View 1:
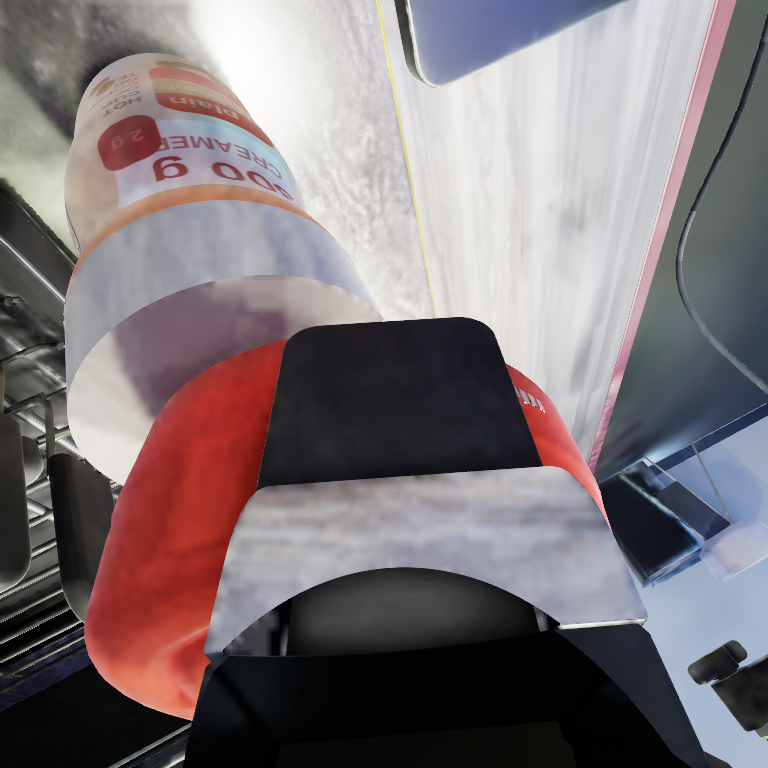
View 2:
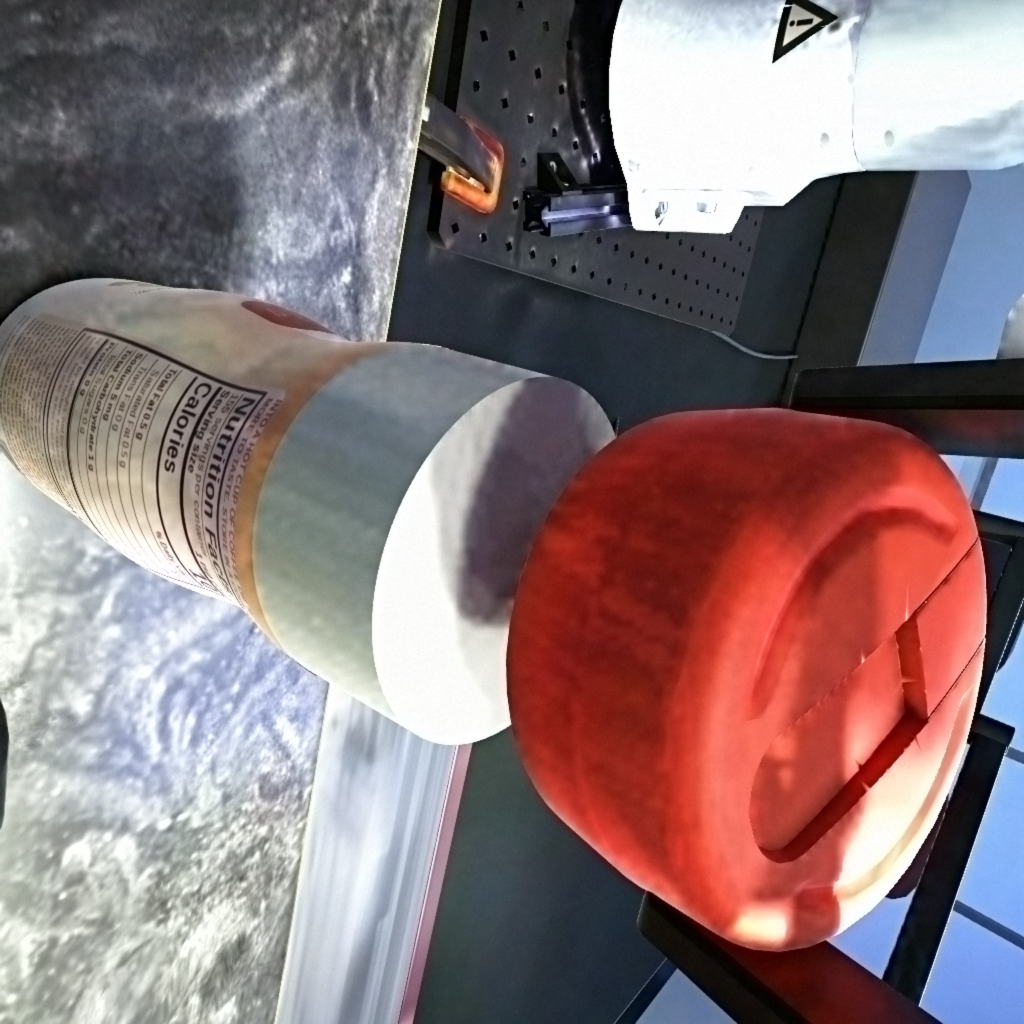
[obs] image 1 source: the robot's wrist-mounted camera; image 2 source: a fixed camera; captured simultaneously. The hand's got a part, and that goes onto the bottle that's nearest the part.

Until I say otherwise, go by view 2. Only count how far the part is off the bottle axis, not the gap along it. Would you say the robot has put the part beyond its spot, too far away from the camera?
Yes

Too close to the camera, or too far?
Too far.

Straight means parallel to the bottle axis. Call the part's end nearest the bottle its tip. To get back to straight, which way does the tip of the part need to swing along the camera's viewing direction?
Toward the camera

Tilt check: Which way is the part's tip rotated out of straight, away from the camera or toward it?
The tip is rotated 19.7° away from the camera.

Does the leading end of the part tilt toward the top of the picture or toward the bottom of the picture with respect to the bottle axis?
Down

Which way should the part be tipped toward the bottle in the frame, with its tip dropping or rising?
rising
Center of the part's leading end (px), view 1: (363, 485)
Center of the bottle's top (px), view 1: (258, 409)
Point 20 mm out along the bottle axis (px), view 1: (281, 485)
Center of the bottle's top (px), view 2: (525, 567)
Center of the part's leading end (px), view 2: (685, 632)
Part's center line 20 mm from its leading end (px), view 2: (791, 671)
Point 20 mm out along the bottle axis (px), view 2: (623, 610)
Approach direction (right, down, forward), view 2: [-0.76, -0.29, 0.58]
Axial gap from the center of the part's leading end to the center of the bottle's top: 25.6 mm
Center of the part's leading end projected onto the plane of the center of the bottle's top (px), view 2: (564, 579)
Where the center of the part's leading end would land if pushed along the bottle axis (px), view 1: (322, 392)
